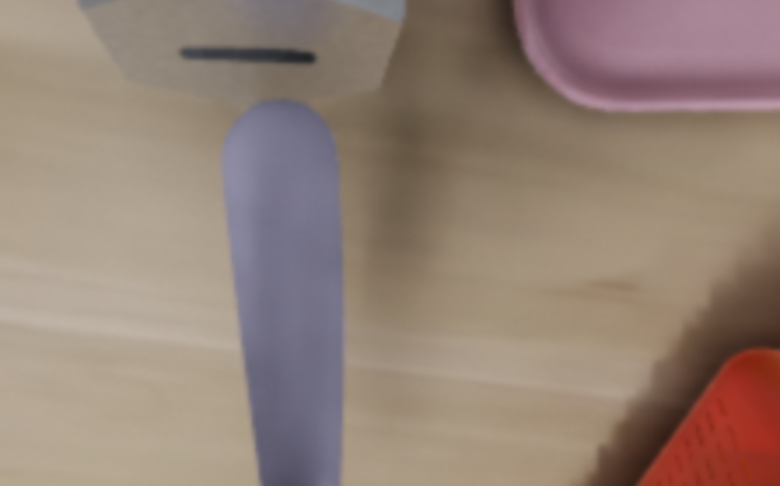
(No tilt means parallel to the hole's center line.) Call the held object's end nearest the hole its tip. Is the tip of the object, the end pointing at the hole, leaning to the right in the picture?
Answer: No

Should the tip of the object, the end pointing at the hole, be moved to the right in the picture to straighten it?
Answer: Yes

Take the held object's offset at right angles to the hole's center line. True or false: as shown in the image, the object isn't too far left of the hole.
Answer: True
